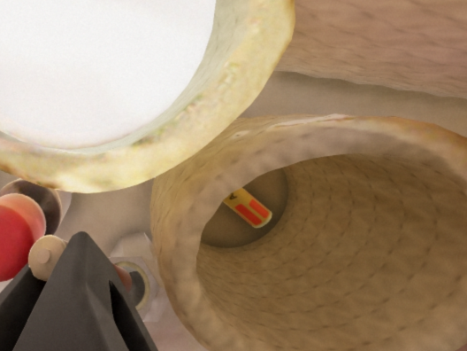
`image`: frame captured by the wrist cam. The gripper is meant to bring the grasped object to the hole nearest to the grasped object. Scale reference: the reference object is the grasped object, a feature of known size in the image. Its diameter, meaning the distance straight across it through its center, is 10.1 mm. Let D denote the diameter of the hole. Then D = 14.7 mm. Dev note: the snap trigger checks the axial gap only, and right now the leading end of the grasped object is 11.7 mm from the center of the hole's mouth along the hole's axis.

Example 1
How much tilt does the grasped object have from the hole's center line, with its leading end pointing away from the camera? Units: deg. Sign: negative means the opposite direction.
-1
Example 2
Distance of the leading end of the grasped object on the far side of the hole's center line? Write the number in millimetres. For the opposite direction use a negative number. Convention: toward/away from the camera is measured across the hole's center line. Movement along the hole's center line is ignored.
-1.7
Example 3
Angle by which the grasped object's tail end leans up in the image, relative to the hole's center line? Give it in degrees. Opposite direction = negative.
2
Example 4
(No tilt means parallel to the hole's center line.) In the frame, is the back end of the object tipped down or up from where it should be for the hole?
up
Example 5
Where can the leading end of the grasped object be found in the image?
(117, 283)
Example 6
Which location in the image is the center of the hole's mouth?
(124, 287)
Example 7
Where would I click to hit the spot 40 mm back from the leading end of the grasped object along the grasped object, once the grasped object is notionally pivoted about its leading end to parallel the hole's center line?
(54, 265)
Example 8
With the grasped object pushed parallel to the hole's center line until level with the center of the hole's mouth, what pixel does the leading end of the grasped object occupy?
(129, 286)
